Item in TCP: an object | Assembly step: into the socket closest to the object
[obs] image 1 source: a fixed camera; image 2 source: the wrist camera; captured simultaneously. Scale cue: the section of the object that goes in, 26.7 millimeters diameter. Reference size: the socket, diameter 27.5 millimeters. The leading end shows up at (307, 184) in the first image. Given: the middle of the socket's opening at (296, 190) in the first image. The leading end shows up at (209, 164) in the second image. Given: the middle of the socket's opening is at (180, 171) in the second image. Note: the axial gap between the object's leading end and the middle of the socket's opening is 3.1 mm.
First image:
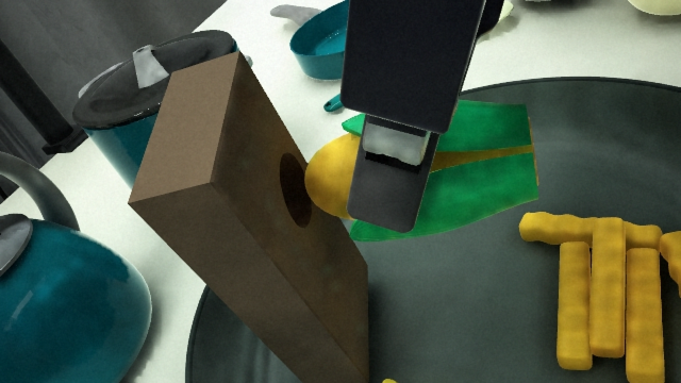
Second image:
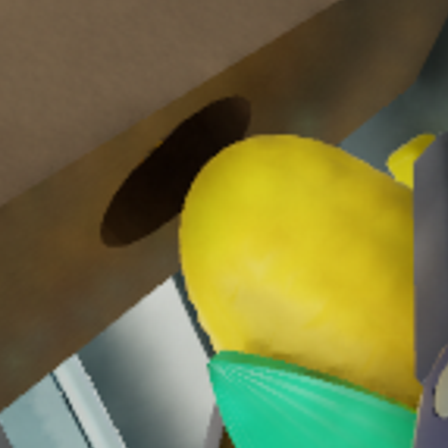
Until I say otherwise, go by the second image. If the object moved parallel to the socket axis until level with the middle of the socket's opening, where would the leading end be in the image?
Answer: (195, 150)
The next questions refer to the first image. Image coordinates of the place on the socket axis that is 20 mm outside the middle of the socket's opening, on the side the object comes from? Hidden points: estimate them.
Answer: (349, 177)
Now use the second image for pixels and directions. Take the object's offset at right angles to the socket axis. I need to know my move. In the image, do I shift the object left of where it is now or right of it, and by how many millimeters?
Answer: Left of it, 3.4 mm
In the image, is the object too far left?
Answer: No
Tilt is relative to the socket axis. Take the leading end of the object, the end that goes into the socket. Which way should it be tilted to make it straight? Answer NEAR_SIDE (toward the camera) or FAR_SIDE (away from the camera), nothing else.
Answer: FAR_SIDE
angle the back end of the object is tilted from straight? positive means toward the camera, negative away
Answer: -4°
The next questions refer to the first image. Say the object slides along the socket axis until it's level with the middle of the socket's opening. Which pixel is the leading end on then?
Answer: (299, 186)
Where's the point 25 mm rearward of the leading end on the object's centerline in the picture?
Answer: (374, 172)
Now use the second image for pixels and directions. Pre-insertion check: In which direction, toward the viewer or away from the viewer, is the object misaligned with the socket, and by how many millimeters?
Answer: Toward the viewer, 1.8 mm
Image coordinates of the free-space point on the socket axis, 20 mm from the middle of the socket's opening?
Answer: (279, 272)
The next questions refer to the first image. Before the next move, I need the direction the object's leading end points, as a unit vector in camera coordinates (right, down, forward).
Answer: [-0.94, 0.16, 0.30]
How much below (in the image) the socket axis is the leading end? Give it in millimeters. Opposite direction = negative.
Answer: -0.9
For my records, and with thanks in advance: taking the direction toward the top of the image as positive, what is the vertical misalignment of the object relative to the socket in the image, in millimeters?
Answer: +0.9 mm
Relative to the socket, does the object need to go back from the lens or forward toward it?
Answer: Forward toward the lens, 3.8 mm.
